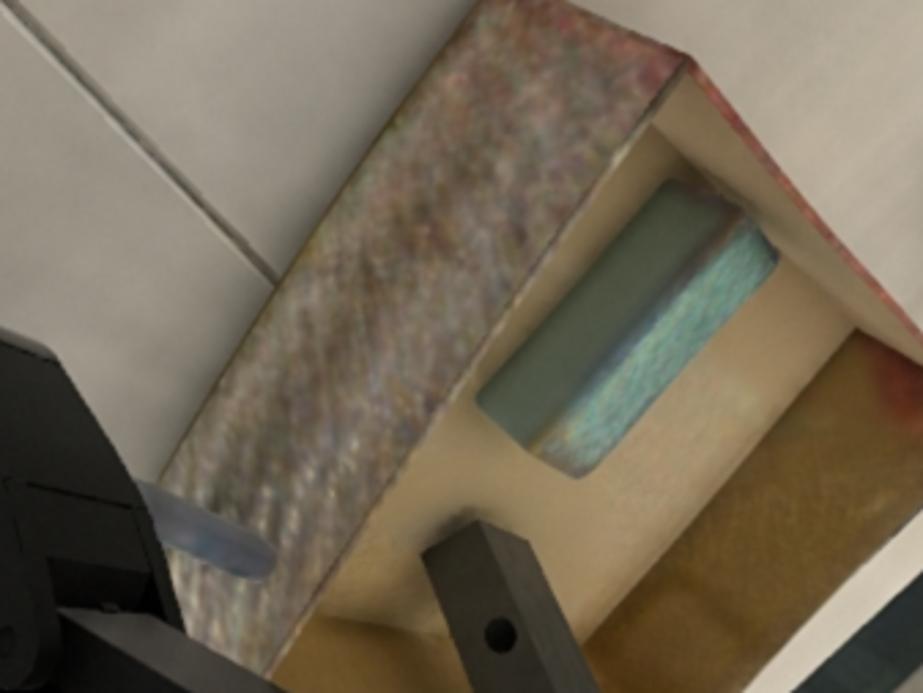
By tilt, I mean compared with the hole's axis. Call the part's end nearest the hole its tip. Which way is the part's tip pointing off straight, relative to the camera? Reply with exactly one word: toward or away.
toward
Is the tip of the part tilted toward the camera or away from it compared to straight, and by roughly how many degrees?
Toward the camera, 4°
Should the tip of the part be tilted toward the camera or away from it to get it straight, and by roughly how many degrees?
Away from the camera, 4°
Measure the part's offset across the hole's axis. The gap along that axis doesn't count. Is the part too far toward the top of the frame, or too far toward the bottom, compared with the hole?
Too far toward the top
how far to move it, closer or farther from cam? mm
farther, 7.1 mm
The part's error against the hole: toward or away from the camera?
Toward
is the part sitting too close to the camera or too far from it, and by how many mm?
too close to the camera, 7.1 mm
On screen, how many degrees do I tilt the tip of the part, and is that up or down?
6°, up
